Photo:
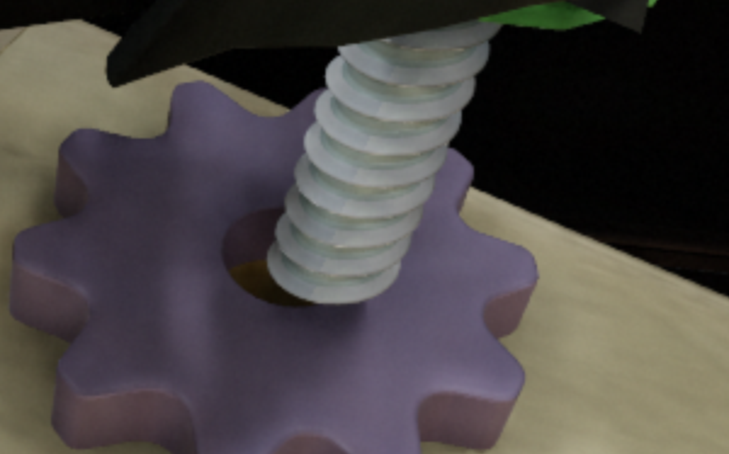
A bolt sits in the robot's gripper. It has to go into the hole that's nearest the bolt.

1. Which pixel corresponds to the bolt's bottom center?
[322, 272]

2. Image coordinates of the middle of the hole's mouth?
[287, 254]

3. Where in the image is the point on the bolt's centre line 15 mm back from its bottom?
[360, 166]

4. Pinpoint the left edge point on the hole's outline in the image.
[224, 237]

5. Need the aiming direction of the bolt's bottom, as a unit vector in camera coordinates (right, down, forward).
[-0.26, 0.72, 0.64]

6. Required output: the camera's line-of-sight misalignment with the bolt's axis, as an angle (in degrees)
42

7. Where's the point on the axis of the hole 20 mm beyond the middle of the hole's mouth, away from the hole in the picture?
[325, 111]

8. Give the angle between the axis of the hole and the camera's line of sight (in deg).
43

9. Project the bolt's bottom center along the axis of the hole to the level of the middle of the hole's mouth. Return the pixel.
[313, 303]

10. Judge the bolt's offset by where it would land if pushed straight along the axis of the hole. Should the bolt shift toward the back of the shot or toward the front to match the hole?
Toward the back

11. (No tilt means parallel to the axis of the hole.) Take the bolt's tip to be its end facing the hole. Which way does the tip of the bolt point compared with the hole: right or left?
Left

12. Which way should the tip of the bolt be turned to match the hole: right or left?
Right
